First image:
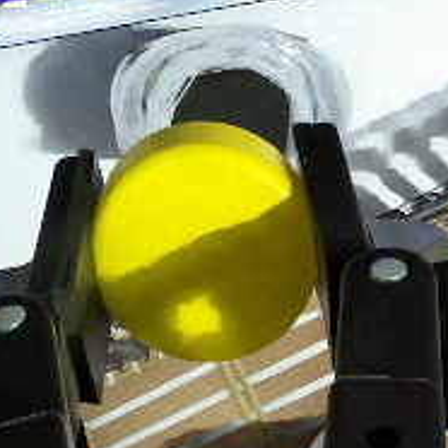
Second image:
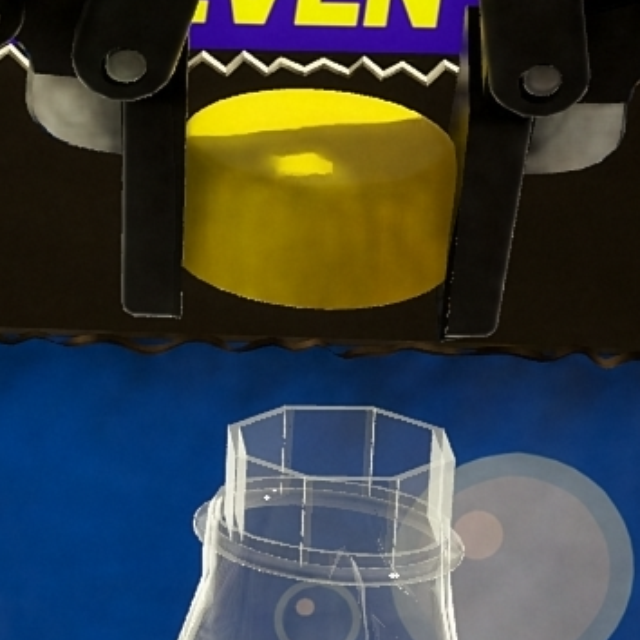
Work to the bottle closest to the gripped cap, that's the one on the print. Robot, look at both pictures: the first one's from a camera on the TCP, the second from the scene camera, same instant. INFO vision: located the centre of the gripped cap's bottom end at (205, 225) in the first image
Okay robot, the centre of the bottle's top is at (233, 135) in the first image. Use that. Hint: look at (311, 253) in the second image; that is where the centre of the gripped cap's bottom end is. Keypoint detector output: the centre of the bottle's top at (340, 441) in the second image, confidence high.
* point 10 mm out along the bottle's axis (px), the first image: (232, 139)
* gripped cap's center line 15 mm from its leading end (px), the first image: (203, 255)
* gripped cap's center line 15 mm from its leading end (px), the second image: (318, 141)
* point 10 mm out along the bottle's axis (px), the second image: (345, 368)
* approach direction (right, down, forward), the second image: [-0.04, 0.93, 0.36]
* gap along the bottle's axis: 29.0 mm
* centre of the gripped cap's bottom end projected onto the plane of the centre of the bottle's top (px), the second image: (298, 471)
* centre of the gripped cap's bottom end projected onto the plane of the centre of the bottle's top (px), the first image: (211, 199)
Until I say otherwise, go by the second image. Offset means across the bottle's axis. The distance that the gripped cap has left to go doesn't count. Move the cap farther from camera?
Yes
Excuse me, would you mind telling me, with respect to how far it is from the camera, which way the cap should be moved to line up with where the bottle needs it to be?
Farther from the camera
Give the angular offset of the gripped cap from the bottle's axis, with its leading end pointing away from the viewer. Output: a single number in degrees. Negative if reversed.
+7
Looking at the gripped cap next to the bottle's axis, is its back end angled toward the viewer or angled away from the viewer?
toward
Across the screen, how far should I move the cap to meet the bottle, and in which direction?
5.1 mm to the right
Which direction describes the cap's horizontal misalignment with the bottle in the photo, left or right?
Left
